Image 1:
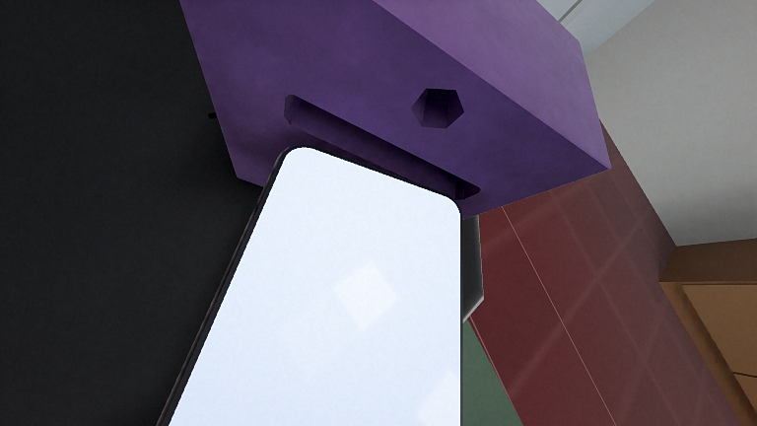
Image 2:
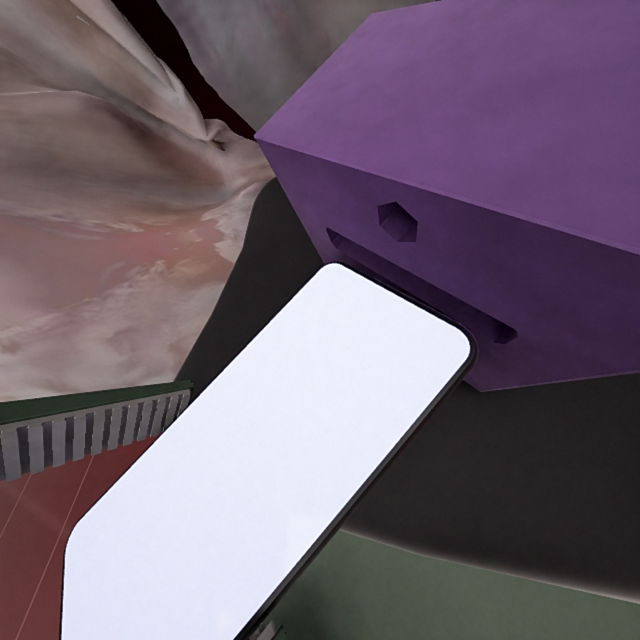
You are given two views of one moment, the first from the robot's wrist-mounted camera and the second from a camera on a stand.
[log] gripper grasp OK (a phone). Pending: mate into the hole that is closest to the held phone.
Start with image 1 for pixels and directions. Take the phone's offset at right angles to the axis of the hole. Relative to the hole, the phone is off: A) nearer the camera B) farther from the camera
B

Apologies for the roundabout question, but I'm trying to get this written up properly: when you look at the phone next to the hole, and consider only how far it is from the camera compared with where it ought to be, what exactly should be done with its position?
Move it closer to the camera

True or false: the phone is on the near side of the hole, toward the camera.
False

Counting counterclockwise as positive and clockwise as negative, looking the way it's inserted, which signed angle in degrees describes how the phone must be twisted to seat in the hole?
-5°

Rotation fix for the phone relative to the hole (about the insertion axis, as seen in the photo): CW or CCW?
CW

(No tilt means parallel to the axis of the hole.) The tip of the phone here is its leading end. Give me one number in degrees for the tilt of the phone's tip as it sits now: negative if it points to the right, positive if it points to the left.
+2°

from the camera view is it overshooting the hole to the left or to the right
to the left

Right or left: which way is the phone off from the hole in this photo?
It's off to the left.

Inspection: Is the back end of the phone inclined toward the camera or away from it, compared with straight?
The back end is inclined 2° toward the camera.
